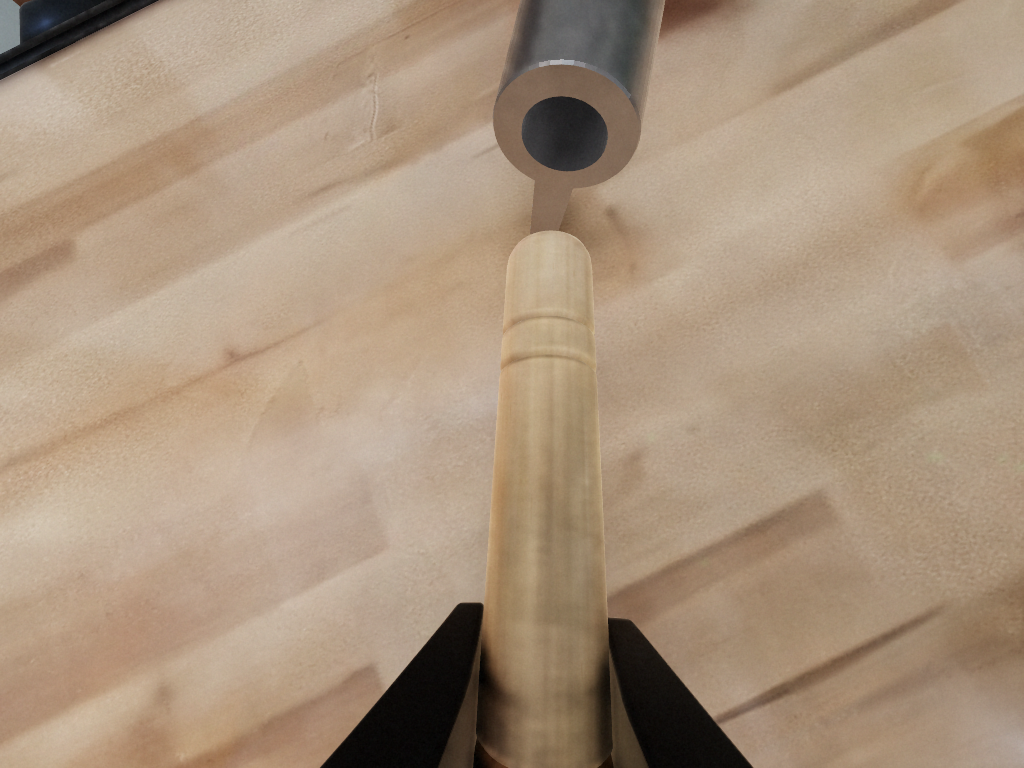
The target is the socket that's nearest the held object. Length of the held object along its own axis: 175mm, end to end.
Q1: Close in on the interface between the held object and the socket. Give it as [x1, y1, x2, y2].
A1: [160, 0, 790, 630]
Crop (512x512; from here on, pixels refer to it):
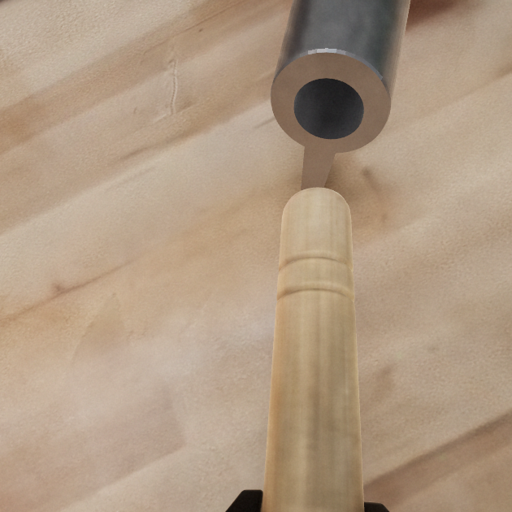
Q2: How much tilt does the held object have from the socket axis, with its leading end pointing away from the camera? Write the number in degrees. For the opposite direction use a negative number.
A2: 14
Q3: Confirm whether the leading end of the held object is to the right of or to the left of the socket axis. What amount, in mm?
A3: Right, 2.0 mm
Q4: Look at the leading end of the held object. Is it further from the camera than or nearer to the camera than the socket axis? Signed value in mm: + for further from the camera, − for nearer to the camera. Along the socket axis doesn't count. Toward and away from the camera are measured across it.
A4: 1.8
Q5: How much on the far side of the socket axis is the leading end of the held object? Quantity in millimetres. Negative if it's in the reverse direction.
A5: 1.8
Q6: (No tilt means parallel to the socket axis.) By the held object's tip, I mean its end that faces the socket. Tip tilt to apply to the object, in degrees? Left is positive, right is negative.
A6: -9°
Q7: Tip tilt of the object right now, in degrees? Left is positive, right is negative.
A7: +9°
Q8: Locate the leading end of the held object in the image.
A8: (316, 205)
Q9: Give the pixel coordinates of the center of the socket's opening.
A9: (328, 112)
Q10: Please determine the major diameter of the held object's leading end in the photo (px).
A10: 60 px
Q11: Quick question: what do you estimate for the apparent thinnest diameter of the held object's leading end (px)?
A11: 41 px
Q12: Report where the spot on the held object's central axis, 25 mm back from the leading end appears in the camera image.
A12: (314, 297)
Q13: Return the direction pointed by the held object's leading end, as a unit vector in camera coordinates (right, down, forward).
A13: [0.05, -0.93, 0.36]
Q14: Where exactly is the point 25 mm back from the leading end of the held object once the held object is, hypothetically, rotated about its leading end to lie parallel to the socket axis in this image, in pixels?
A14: (295, 302)
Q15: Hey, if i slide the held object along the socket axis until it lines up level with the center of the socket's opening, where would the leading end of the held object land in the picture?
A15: (334, 119)
